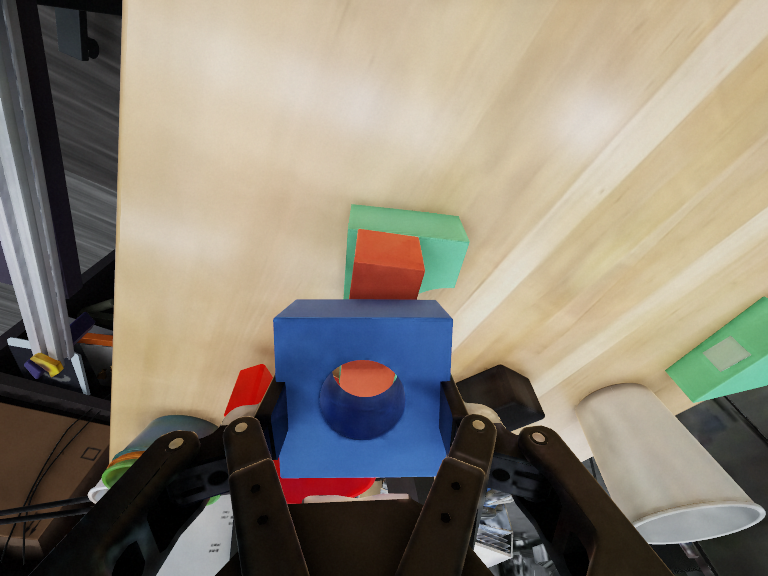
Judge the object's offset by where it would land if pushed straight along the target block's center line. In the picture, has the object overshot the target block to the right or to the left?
It has overshot to the left.
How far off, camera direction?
21.6 mm too close to the camera.
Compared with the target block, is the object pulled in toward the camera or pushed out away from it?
Pulled in
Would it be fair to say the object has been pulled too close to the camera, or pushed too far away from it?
pulled
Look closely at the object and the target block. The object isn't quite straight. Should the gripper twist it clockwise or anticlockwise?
clockwise
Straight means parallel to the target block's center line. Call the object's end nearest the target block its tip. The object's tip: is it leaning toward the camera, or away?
away
